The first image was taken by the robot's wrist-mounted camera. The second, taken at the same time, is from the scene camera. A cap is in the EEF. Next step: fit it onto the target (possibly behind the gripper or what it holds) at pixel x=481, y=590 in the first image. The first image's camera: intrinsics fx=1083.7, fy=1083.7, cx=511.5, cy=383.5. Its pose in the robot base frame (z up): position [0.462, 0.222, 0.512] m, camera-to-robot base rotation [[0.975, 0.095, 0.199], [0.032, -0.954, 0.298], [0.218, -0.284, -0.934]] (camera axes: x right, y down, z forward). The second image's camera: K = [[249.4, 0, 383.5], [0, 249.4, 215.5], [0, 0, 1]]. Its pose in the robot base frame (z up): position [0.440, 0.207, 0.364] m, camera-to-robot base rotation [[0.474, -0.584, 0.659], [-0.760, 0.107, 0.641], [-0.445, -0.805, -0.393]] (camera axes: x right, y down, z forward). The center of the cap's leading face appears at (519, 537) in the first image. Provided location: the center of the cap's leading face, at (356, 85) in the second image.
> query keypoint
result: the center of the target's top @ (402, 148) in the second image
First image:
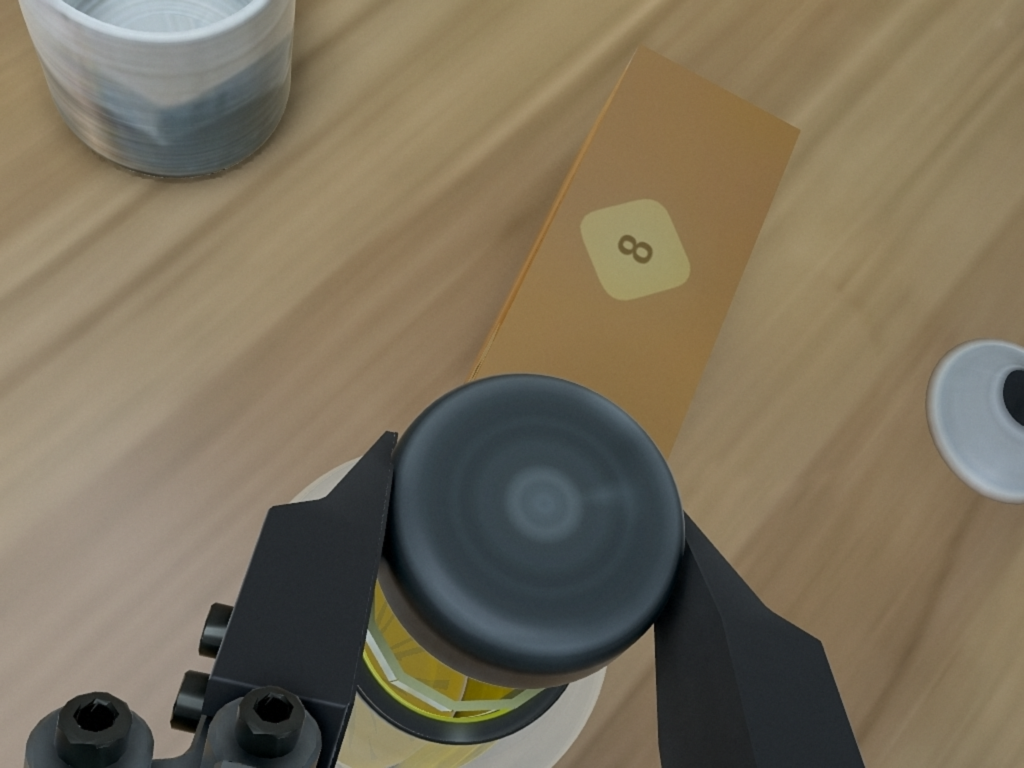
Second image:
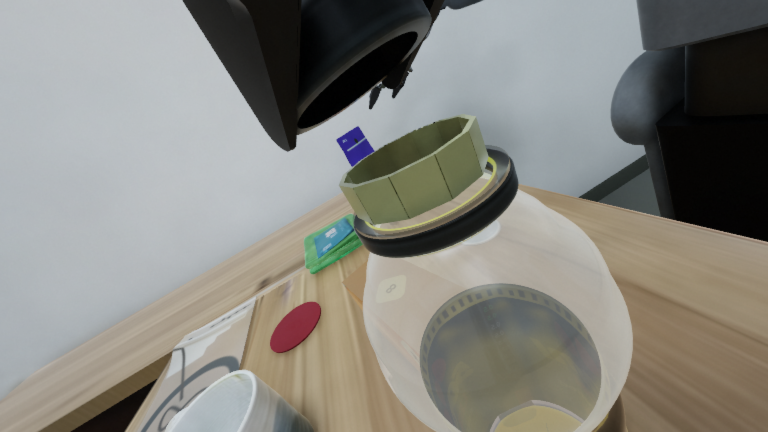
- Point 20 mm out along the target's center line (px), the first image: (509, 574)
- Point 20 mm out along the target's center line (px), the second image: (363, 63)
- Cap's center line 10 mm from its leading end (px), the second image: (329, 44)
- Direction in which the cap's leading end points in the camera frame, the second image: [0.57, 0.78, 0.27]
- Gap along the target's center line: 17 mm
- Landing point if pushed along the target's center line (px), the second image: (388, 151)
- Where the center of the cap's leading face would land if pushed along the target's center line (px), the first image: (493, 554)
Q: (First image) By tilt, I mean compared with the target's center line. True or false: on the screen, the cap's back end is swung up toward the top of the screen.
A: True
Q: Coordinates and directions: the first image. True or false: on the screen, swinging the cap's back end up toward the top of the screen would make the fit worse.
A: True
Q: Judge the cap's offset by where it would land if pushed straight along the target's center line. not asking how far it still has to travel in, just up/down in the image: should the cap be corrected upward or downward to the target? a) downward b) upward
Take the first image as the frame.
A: a
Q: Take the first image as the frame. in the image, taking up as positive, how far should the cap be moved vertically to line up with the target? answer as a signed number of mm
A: -5 mm
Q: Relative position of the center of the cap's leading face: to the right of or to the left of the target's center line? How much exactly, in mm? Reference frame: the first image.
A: Right, 2 mm
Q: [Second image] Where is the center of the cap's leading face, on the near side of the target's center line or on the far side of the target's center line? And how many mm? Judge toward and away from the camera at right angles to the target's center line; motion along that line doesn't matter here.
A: Far side, 5 mm
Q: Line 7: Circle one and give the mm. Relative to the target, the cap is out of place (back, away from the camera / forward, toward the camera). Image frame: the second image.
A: Back, away from the camera, 5 mm
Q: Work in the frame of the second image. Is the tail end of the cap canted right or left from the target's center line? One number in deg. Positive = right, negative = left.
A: -8
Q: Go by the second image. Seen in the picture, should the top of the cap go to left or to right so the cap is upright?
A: right
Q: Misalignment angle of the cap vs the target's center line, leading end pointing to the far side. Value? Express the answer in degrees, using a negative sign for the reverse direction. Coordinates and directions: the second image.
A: -6
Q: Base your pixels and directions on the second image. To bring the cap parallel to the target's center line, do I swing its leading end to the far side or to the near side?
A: Far side
